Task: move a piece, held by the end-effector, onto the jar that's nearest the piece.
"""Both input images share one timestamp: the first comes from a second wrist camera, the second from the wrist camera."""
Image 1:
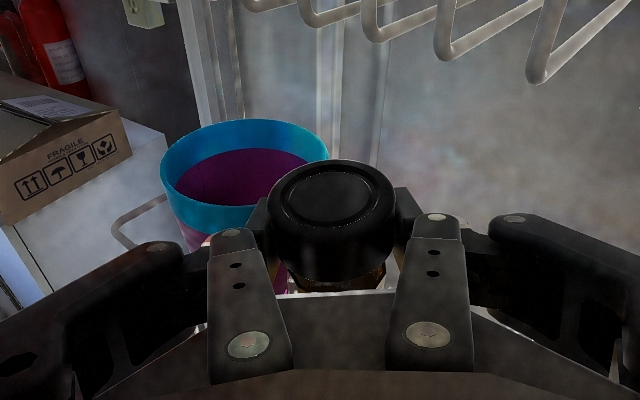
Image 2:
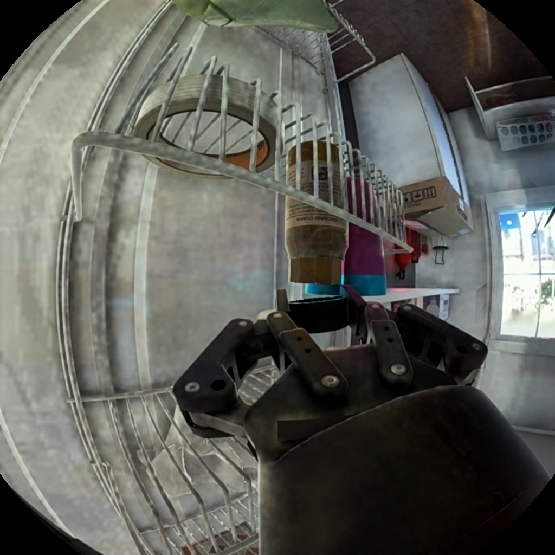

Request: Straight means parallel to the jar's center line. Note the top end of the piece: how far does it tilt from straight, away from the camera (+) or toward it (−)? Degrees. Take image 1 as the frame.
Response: -2°

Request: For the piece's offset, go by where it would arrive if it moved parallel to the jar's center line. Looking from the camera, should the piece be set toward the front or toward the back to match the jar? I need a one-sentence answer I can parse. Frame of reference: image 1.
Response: It should be set toward the front.

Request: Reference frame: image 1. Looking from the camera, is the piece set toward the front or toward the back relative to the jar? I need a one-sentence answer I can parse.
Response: It is set toward the back.

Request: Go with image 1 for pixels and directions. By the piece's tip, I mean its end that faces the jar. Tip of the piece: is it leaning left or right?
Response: Right.

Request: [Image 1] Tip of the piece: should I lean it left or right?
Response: Left.

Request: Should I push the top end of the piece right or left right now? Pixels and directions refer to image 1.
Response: Right

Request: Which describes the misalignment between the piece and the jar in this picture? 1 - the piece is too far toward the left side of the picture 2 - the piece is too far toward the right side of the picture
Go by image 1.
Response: 1
